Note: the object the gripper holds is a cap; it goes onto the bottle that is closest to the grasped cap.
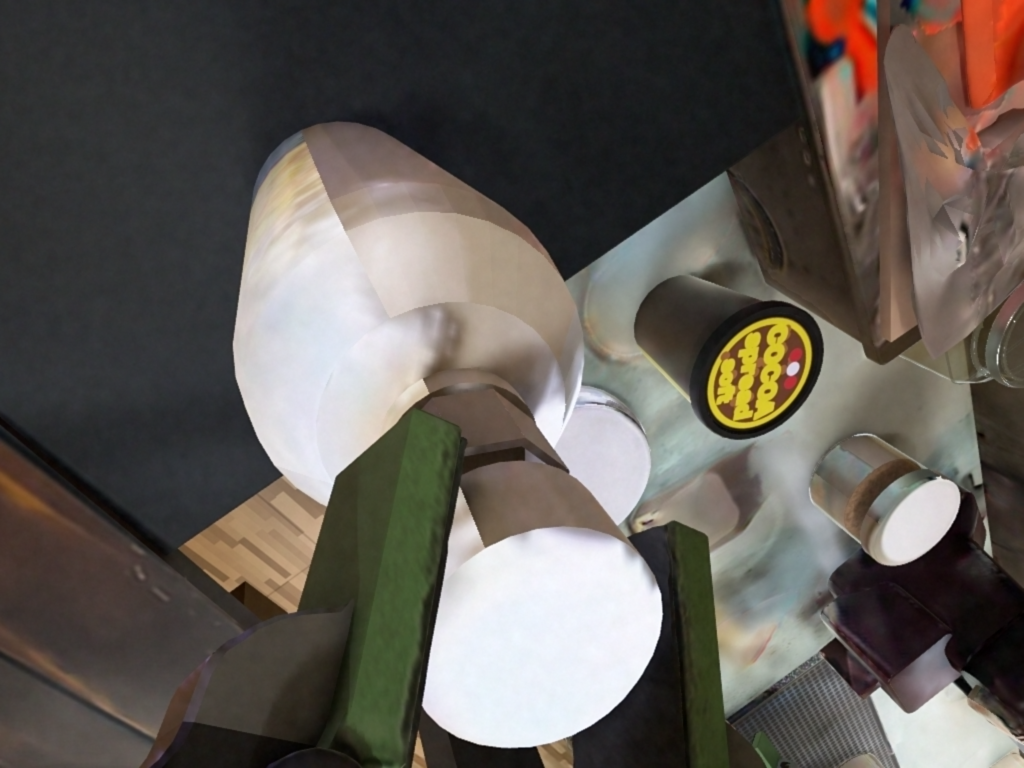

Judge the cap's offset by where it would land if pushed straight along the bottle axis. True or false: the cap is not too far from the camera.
False
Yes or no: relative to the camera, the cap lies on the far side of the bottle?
Yes
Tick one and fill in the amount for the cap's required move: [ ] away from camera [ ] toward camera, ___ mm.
Toward camera, 4 mm
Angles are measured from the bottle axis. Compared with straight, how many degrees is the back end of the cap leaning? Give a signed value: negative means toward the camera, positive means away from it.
-8°
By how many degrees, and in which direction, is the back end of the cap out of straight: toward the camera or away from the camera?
8°, toward the camera
